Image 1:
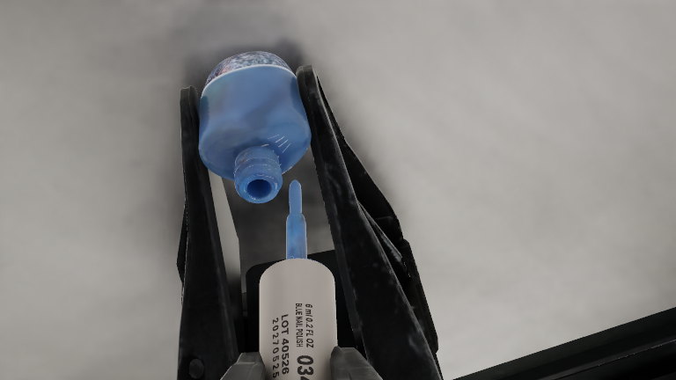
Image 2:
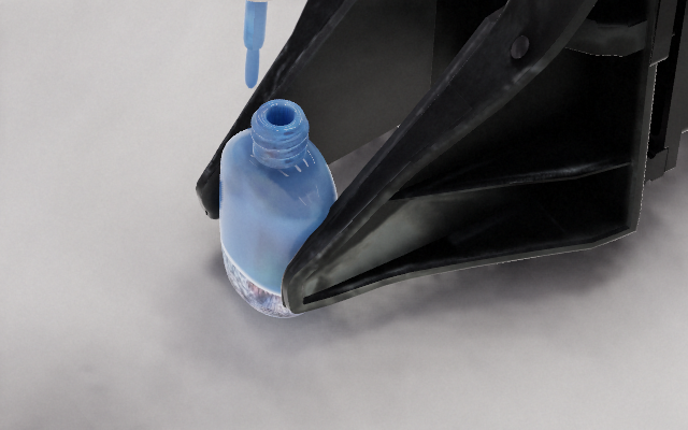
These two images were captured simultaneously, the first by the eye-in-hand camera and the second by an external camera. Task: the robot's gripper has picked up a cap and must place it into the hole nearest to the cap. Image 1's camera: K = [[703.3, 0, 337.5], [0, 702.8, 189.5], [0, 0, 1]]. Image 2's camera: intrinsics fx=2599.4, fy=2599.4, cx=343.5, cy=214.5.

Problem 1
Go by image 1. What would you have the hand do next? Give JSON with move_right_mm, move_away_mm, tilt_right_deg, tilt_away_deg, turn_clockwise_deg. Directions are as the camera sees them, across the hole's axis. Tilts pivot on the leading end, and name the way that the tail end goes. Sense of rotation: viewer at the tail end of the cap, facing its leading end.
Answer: {"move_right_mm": -9.5, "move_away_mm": 2.4, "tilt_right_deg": 5, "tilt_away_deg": 0, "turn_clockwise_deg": 0}
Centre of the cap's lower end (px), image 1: [295, 181]
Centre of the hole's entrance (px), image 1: [259, 188]
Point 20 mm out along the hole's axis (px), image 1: [264, 243]
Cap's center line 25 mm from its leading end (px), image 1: [296, 252]
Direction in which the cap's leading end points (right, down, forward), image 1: [-0.06, -0.67, 0.74]
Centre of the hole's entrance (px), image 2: [280, 115]
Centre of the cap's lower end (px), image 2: [250, 86]
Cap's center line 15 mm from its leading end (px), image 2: [253, 38]
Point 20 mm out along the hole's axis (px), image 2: [281, 46]
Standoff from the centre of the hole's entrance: 1.9 mm
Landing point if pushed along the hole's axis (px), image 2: [250, 92]
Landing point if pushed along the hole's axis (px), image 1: [294, 177]
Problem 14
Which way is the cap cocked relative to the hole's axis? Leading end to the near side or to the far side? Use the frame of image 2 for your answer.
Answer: Far side
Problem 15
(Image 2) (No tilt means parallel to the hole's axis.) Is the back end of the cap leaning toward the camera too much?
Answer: Yes
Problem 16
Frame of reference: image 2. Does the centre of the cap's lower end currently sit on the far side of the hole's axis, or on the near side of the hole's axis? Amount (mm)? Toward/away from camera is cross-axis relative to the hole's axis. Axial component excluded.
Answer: 7.2 mm to the far side
